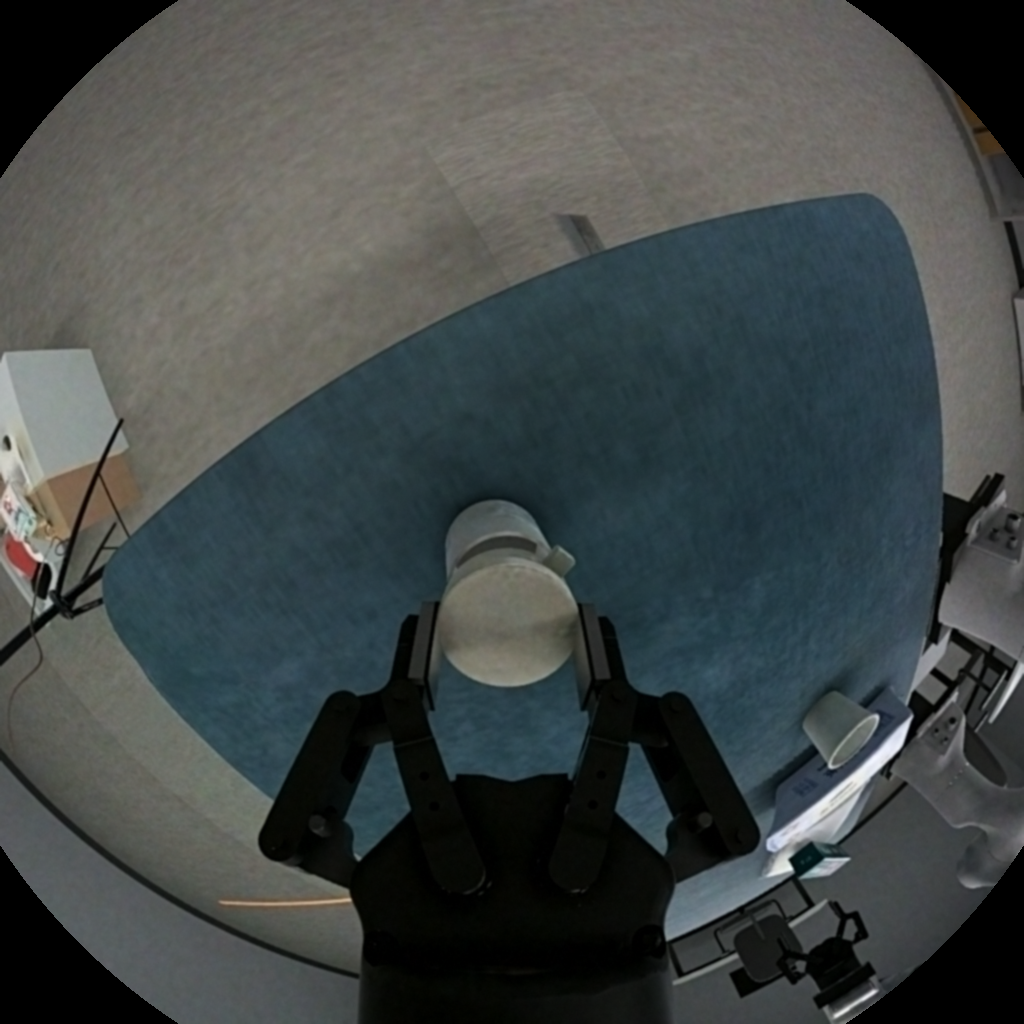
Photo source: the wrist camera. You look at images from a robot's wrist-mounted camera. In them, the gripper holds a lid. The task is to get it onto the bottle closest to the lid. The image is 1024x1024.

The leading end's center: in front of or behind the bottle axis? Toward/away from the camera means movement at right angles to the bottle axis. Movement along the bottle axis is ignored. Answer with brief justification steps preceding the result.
Leading end at (507, 607), bottle at (505, 585)
Gap along the axis ≈ 6.0 mm
Pushed straight on, it lands at (505, 600)
Its miss has a component of 14.9 px away from the viewer
Scale that way ≈ 2.04 px/mm
Offset = 14.9 / 2.04 = 7.3 mm
Final answer: Behind
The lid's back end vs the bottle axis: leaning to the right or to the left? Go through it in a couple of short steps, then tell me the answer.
Leading end at (507, 607)
10 mm back along its center line: (507, 619)
If it were straight, that would be at (510, 620)
The difference has a component of 2.5 px to the left
At about 2.54 px/mm, that's 2.5 / 2.54 = 1.0 mm
Its back end leans asin(1.0 / 10) = 6° that way, so its leading end points to the right
Final answer: Left
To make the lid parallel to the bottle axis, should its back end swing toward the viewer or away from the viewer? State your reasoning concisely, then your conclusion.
Leading end at (507, 607)
10 mm back along its center line: (507, 619)
If it were straight, that would be at (510, 620)
The difference has a component of 1.7 px toward the viewer
At about 2.1 px/mm, that's 1.7 / 2.1 = 0.8 mm
Its back end leans asin(0.8 / 10) = 5° that way, so its leading end points away from the viewer
Final answer: Away
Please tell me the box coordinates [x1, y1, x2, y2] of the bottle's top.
[447, 531, 561, 632]
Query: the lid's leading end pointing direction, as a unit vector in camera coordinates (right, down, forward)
[-0.03, -0.25, 0.97]
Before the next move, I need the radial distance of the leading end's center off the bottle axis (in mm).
7.5 mm
